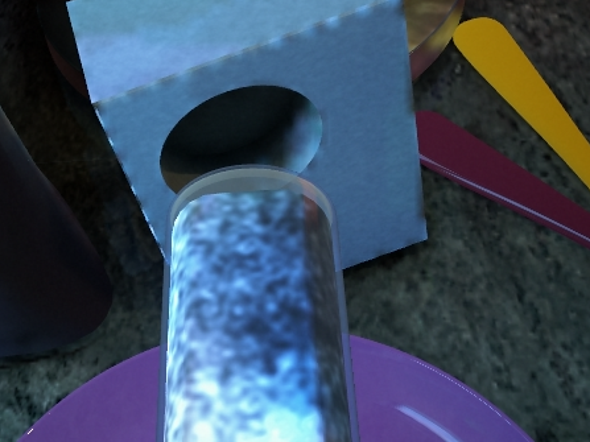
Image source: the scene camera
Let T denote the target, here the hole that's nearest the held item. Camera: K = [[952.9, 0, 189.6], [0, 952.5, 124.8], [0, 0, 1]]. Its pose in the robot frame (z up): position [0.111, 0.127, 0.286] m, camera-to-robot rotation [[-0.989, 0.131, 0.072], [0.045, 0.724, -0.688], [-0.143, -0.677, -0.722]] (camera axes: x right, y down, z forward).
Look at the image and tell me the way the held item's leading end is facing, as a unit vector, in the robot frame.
[-0.07, -1.00, 0.00]
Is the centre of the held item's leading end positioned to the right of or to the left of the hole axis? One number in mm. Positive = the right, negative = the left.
-4
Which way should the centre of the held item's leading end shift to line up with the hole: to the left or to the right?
Right
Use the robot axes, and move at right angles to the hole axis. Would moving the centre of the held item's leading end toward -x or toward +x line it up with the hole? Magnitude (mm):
6 mm -x
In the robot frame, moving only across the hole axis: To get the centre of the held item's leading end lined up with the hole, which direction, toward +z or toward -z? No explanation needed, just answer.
-z
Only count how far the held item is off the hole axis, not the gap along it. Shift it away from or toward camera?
Away
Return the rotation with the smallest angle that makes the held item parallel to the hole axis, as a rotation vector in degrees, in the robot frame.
[0, 0, 15]
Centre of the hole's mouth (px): (242, 149)
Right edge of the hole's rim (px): (321, 118)
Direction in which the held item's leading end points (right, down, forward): [0.02, -0.73, 0.68]
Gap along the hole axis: 32 mm
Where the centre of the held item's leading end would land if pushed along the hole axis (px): (217, 126)
